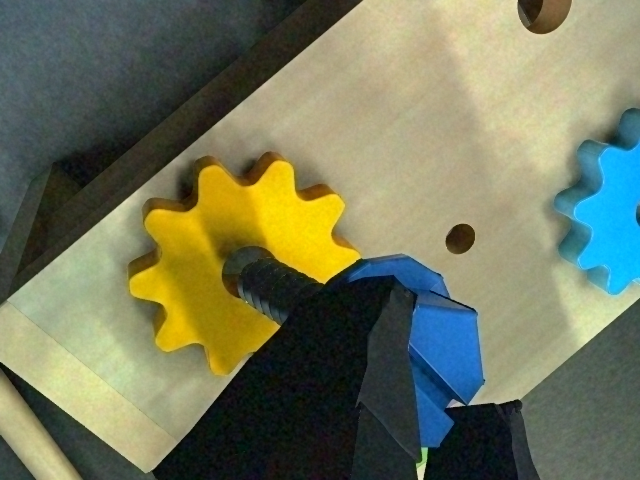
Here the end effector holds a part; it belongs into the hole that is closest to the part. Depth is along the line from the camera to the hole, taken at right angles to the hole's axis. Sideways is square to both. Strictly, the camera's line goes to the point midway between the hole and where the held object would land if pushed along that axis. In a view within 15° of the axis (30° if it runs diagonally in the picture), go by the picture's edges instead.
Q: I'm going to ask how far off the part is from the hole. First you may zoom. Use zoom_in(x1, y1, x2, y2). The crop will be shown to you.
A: zoom_in(170, 230, 300, 360)
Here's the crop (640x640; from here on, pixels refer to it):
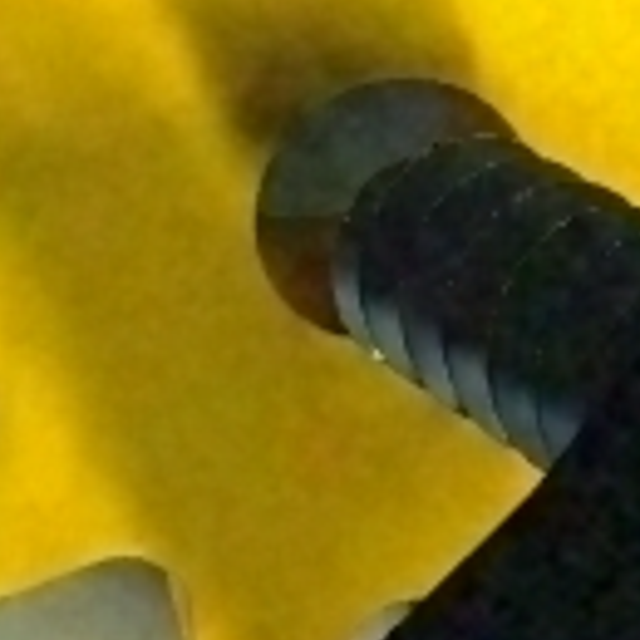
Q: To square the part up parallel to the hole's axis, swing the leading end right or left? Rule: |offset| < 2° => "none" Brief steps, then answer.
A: Leading end at [433, 256]
10 mm back along its center line: [539, 319]
If it were straight, that would be at [483, 347]
The difference has a component of 62.5 px right
At about 23.3 px/mm, that's 62.5 / 23.3 = 2.7 mm
Its tail end leans asin(2.7 / 10) = 16° that way, so its leading end points left
Final answer: right
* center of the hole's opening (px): [397, 212]
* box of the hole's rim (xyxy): [255, 80, 535, 341]
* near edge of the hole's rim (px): [335, 97]
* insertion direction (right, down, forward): [-0.30, -0.34, 0.89]
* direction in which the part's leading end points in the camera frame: [-0.53, -0.22, 0.82]
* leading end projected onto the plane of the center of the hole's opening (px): [410, 212]
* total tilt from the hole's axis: 16°
